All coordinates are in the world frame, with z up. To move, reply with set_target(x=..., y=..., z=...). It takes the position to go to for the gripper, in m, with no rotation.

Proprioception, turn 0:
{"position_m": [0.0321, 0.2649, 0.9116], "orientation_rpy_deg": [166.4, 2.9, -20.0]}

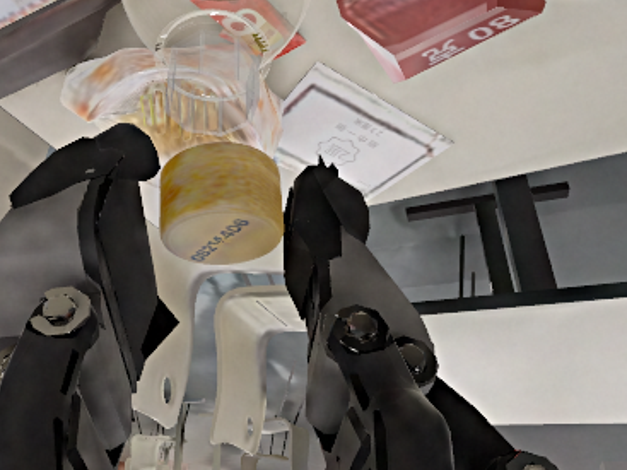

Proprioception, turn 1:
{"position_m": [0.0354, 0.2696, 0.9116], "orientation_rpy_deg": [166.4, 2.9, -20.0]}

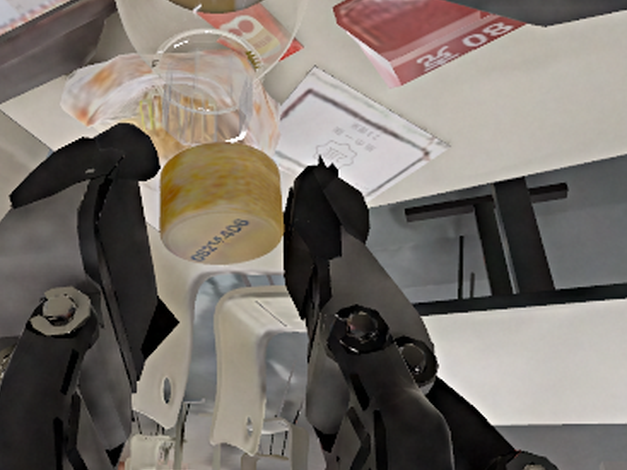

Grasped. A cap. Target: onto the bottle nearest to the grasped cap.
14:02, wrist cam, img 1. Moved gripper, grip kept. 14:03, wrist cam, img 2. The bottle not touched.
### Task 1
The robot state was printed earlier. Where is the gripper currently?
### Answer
[0.0354, 0.2696, 0.9116]
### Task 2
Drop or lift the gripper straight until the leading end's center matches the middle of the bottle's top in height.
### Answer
set_target(x=0.0354, y=0.2696, z=0.8956)
